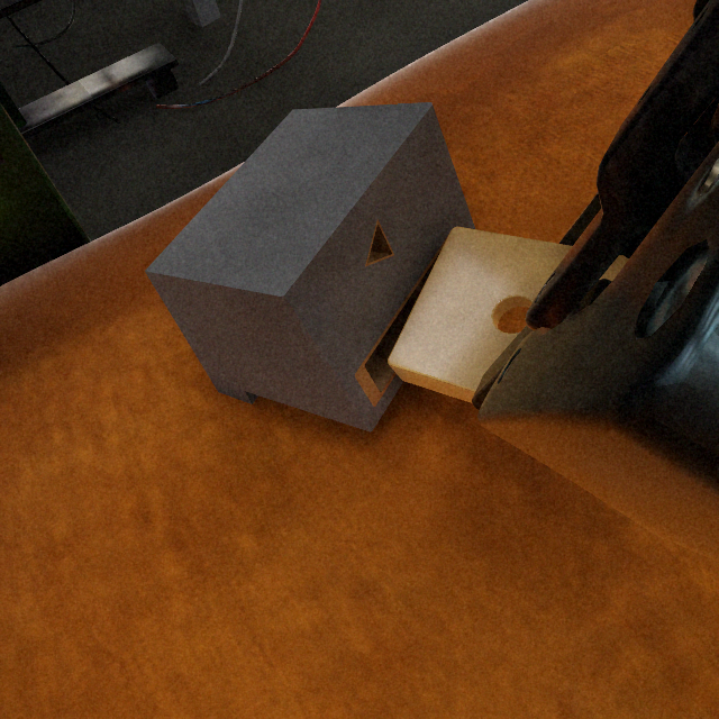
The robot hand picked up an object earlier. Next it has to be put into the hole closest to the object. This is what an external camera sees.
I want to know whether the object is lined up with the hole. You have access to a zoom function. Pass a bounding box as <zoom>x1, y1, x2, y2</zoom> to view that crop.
<zoom>270, 150, 570, 450</zoom>
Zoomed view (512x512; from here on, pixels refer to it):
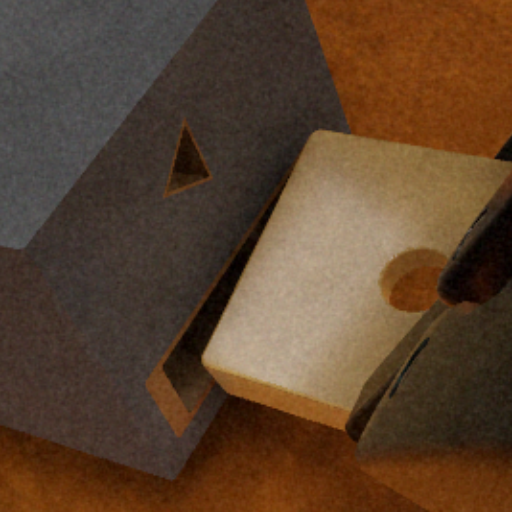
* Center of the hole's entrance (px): (245, 284)
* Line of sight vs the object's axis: 62°
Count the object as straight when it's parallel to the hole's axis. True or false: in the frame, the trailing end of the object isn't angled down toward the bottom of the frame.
False
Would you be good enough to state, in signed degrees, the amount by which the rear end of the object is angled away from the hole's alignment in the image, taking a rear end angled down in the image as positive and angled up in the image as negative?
+4°
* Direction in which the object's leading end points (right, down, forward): [-0.81, -0.26, 0.53]
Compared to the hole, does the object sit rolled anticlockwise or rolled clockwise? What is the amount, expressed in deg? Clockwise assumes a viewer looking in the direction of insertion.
Anticlockwise, 12°
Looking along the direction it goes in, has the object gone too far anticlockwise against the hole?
Yes
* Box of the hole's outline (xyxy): [161, 161, 318, 414]
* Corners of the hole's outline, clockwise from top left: (298, 161), (318, 213), (189, 414), (161, 367)
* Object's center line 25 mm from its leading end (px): (428, 297)
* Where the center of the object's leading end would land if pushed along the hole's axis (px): (246, 254)
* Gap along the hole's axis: 4 mm
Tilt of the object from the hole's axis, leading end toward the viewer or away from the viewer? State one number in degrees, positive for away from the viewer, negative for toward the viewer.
-5
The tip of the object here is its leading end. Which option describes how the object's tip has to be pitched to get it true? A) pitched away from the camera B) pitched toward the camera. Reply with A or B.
A
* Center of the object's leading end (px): (267, 258)
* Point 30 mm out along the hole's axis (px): (431, 318)
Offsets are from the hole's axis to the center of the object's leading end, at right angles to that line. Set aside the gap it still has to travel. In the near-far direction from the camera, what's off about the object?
It's too near the camera.
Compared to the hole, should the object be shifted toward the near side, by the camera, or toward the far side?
Toward the far side, 1 mm.
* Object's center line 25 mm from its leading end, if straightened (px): (424, 284)
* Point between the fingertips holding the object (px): (498, 325)
